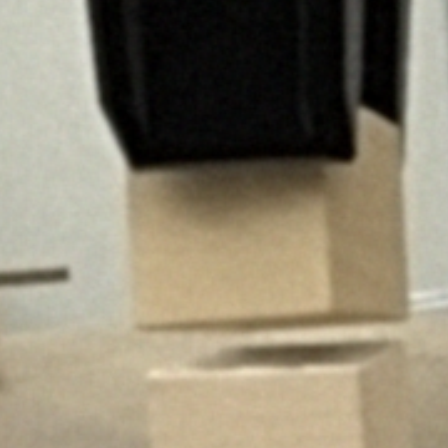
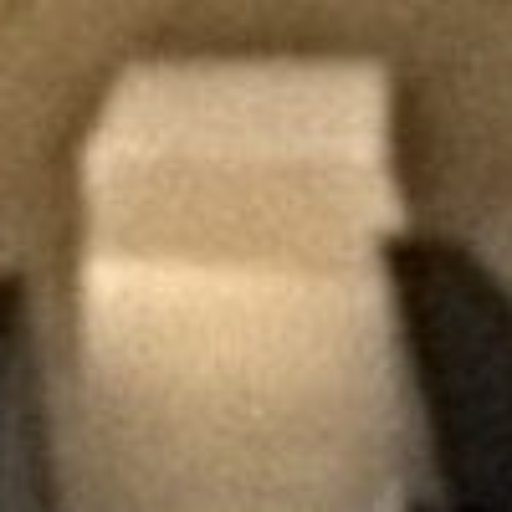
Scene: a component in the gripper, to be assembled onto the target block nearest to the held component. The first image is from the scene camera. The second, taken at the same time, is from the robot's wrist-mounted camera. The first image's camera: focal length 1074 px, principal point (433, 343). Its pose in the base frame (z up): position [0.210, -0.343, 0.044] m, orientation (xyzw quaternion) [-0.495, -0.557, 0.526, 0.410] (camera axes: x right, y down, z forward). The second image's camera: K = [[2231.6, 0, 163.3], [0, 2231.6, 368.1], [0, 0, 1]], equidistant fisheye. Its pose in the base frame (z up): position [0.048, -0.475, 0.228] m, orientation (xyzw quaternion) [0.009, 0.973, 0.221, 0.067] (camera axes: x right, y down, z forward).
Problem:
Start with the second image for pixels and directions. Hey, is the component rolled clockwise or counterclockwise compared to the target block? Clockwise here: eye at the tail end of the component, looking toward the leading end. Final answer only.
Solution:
Clockwise
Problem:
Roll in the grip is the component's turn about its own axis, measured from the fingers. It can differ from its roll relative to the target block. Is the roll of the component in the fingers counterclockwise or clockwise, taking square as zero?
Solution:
Clockwise
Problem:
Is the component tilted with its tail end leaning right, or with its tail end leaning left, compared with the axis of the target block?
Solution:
Right
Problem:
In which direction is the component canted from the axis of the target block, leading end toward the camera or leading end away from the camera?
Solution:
Away
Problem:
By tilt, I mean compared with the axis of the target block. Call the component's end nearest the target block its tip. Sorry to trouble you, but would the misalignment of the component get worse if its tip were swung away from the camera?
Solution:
Yes
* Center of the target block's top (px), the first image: (284, 354)
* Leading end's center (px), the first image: (279, 326)
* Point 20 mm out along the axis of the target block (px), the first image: (272, 206)
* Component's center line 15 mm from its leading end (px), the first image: (274, 215)
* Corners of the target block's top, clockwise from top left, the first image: (141, 373), (223, 346), (406, 338), (360, 365)
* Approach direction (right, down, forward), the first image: [0.06, 0.99, 0.11]
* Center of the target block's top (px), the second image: (235, 284)
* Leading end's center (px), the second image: (228, 298)
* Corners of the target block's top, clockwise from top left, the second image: (84, 149), (377, 149), (379, 415), (101, 410)
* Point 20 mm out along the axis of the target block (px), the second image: (213, 372)
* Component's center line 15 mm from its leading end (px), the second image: (233, 362)
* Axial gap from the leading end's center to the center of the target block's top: 4.0 mm
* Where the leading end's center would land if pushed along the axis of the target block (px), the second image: (232, 281)
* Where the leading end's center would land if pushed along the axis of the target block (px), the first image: (281, 355)
